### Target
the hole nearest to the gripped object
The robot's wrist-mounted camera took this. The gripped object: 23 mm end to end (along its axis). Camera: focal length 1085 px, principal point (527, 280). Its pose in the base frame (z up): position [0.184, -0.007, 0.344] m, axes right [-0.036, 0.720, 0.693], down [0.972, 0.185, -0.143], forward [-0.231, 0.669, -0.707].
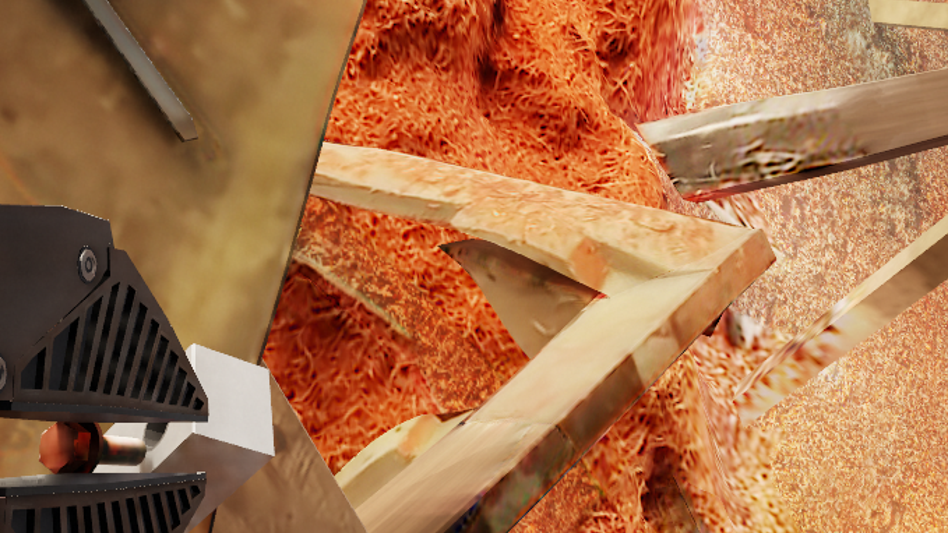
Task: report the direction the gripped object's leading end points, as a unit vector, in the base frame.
[-0.06, 0.90, -0.43]
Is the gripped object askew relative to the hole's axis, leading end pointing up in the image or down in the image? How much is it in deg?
Up, 8°
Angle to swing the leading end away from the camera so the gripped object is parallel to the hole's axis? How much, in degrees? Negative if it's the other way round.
-28
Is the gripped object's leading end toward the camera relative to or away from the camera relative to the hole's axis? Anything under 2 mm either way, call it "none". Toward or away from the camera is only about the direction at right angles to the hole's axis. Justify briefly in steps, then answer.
Leading end at (136, 452), hole at (156, 425)
Gap along the axis ≈ 2.6 mm
Pushed straight in, it lands at (148, 455)
Its miss has a component of 2.4 px toward the camera
Scale that way ≈ 2.03 px/mm
Offset = 2.4 / 2.03 = 1.2 mm
So: none
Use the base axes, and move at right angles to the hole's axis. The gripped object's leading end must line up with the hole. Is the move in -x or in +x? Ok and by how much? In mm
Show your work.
Move down in the image ≈ -6.2 mm, along [0.97, -0.17, -0.15]
Move away from the camera ≈ 1.2 mm, along [-0.15, 0.03, -0.99]
x: -6.2 × 0.97 + 1.2 × -0.15 = -6.2 mm
So: -x, 6.2 mm
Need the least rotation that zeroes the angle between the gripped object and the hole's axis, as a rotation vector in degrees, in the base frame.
[25, -4, -13]
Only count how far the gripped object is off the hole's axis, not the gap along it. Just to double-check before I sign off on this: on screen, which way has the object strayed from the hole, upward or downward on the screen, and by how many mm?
Downward, 6.2 mm
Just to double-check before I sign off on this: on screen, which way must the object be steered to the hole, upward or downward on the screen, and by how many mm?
Upward, 6.2 mm
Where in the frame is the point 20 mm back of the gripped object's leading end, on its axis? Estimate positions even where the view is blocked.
(63, 449)
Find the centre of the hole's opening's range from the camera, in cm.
23.8 cm
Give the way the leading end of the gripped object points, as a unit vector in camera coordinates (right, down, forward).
[0.35, 0.17, 0.92]
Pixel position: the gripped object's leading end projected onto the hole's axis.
(144, 422)
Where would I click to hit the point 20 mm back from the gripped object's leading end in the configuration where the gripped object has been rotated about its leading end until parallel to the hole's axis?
(39, 426)
